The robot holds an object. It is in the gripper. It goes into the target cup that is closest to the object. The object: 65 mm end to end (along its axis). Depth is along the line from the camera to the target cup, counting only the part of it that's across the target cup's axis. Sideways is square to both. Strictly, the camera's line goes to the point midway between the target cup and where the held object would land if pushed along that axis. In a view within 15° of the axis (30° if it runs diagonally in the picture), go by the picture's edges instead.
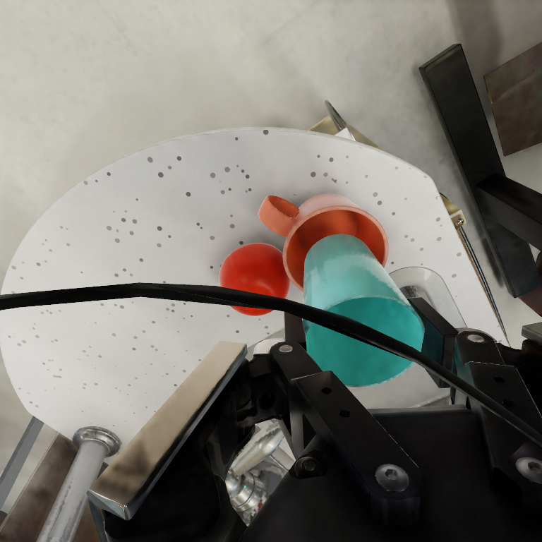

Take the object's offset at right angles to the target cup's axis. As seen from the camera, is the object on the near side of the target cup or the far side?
far
